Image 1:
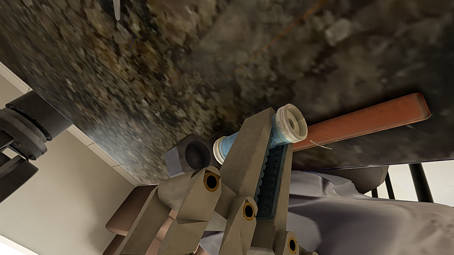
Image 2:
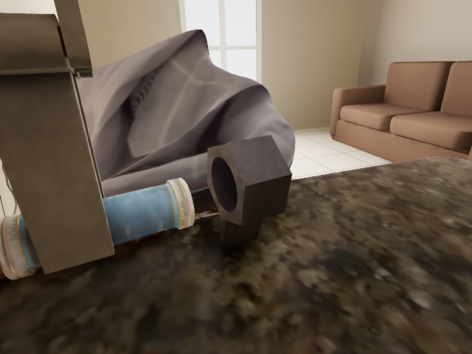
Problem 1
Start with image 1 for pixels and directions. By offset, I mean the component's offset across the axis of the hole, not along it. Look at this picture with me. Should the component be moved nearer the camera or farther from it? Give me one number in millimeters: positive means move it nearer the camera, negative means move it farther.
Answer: +13 mm
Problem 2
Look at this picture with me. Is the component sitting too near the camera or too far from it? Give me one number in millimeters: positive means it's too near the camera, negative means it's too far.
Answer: -13 mm
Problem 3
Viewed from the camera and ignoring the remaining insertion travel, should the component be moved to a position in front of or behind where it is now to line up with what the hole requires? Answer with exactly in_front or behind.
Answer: in_front
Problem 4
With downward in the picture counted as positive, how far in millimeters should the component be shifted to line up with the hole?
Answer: -5 mm
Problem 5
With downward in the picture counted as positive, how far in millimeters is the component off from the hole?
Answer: +5 mm
